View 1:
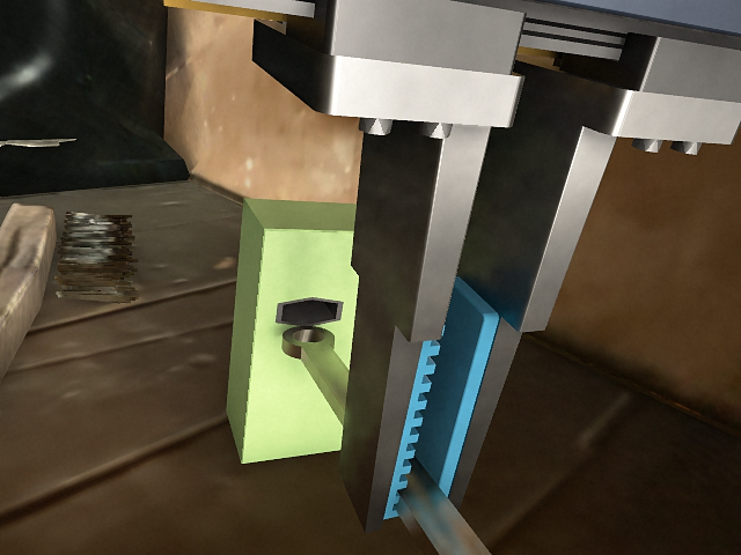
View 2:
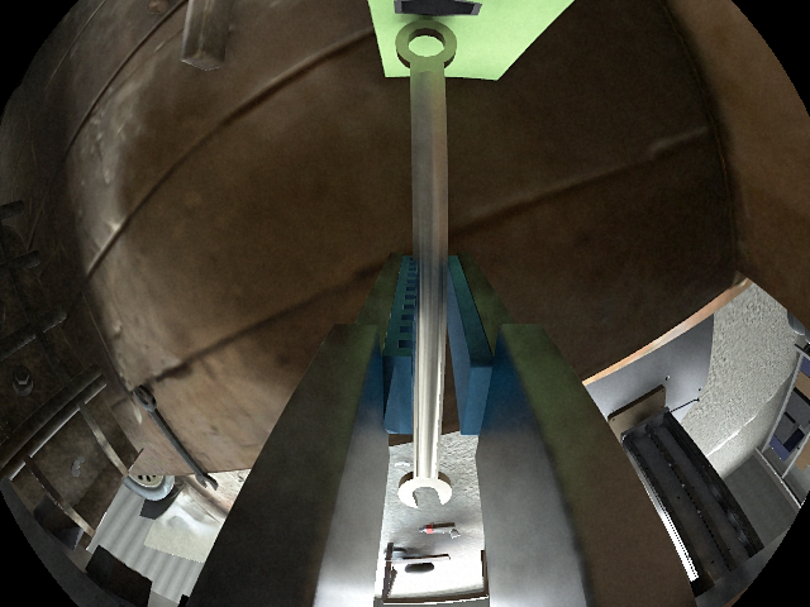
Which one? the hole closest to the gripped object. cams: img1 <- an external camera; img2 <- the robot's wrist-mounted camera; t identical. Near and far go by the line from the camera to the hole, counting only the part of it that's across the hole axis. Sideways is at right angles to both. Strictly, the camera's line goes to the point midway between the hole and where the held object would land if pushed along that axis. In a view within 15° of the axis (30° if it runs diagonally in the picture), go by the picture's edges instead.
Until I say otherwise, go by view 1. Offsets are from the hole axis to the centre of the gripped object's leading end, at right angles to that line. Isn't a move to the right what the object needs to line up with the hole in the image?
Yes

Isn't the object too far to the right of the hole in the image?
No

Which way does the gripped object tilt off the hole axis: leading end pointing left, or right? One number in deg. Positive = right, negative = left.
-3

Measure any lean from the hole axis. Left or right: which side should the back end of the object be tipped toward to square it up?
Left

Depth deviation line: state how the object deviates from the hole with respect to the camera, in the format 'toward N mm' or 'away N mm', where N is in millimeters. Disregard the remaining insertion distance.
away 3.2 mm

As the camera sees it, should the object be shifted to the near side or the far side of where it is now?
the near side

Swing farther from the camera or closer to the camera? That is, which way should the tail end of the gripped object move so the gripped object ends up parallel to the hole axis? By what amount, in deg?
5 deg farther

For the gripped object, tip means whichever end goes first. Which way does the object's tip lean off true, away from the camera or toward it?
Away

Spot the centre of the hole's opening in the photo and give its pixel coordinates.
(310,312)

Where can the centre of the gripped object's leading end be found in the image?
(301,332)

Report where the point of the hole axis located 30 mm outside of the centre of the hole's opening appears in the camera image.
(339,358)

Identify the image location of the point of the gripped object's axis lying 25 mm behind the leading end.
(324,365)

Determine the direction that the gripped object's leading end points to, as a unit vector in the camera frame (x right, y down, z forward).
[-0.38, -0.32, 0.87]

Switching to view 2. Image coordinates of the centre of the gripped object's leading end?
(425,23)

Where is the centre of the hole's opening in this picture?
(437,6)

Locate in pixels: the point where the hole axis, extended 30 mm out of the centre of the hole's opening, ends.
(442,100)

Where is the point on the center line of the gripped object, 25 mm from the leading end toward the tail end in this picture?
(427,95)

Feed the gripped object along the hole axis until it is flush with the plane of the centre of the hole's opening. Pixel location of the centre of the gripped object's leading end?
(424,16)

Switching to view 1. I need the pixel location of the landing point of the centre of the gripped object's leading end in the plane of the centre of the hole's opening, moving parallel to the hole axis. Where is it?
(299,328)

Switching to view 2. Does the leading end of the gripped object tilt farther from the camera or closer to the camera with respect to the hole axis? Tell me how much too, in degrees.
6 deg farther

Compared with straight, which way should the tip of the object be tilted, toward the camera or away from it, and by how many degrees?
Toward the camera, 6°
